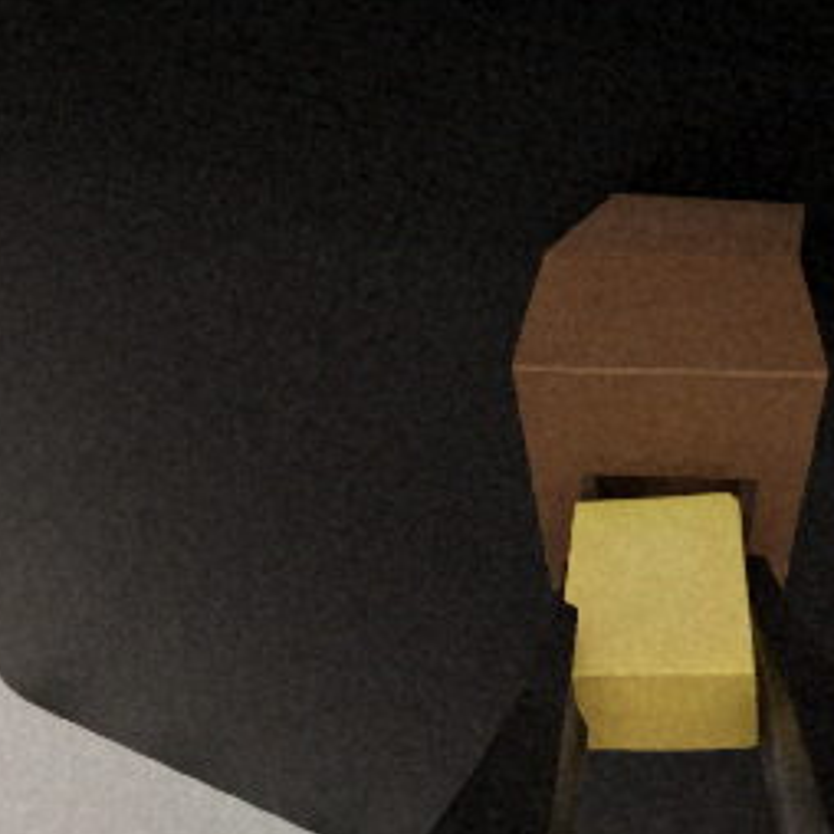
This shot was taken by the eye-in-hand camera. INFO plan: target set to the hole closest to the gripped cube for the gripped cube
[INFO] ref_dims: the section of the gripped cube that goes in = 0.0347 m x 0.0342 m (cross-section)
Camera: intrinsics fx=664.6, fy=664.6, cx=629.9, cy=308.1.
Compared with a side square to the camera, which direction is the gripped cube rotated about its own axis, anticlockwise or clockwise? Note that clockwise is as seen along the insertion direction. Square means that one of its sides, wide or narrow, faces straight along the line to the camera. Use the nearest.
Anticlockwise

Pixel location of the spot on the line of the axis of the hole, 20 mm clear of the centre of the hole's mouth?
(665, 613)

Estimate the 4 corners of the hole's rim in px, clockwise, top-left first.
(577, 473), (758, 479), (744, 577), (589, 571)

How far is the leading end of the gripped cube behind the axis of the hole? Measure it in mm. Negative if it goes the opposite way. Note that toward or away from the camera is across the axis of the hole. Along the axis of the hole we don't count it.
-1.7

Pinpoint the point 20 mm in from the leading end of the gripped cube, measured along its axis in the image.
(665, 631)

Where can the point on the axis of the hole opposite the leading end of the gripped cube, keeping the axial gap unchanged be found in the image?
(666, 546)

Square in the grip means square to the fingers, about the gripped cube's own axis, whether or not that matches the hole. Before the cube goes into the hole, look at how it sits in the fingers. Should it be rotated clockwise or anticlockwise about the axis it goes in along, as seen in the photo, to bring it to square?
It should be rotated clockwise.

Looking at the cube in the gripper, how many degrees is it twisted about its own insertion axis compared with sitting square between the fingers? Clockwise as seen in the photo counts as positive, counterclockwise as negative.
-8°

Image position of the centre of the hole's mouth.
(666, 529)

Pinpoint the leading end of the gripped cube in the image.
(664, 542)

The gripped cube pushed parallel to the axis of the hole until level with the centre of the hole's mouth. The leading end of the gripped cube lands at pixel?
(664, 524)

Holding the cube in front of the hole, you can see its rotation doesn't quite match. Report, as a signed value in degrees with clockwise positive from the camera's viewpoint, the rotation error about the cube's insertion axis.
-7 degrees

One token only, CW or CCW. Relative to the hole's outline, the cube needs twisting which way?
CW

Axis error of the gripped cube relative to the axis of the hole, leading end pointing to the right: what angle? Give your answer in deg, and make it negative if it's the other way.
-2
